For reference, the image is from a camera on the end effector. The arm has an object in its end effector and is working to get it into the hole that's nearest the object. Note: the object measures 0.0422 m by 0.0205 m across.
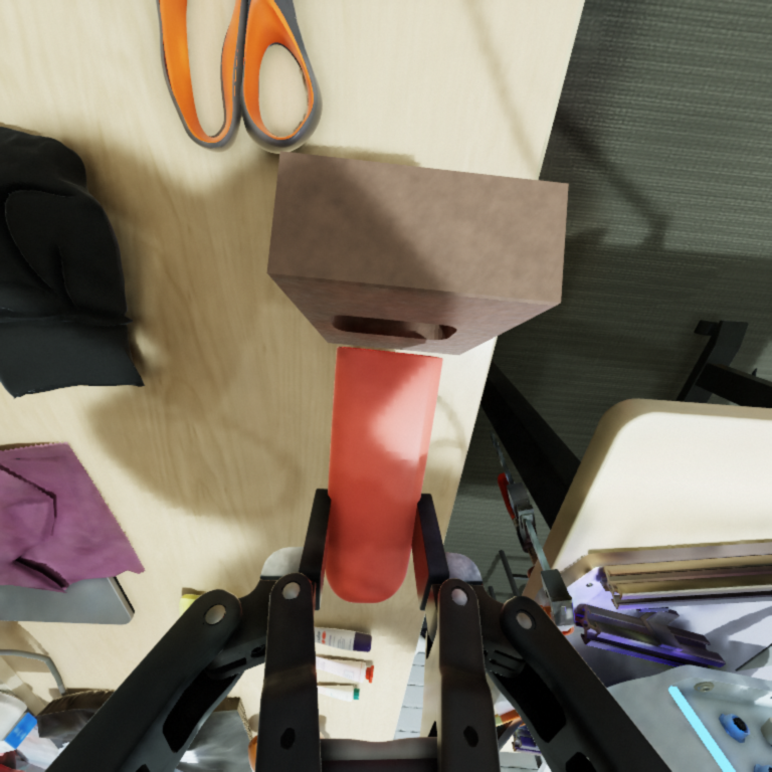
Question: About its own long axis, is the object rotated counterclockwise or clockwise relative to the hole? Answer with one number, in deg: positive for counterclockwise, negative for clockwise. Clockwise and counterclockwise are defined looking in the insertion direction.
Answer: -4.0

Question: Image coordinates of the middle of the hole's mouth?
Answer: [392, 328]

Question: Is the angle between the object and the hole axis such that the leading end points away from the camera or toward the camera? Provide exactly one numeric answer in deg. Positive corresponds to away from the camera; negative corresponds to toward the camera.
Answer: -11.9

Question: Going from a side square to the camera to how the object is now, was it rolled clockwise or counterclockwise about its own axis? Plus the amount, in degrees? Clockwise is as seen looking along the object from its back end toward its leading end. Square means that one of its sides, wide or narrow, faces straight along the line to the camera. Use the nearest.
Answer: Clockwise, 5.7°

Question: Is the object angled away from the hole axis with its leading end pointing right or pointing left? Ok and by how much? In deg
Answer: Right, 1.2°

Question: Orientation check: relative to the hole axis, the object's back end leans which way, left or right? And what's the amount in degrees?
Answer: Left, 1.2°

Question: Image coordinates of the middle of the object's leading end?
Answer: [389, 351]

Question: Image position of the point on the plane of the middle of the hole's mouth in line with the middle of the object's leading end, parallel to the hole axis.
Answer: [391, 331]

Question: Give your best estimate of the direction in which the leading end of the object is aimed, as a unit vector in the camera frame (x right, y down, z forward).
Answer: [0.11, -0.98, -0.16]

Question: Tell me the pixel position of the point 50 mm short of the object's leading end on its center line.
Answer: [377, 466]

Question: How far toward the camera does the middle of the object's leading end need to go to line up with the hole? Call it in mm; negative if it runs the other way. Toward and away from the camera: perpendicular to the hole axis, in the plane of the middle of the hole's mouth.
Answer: 5.0

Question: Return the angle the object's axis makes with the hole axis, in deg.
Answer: 12.0°
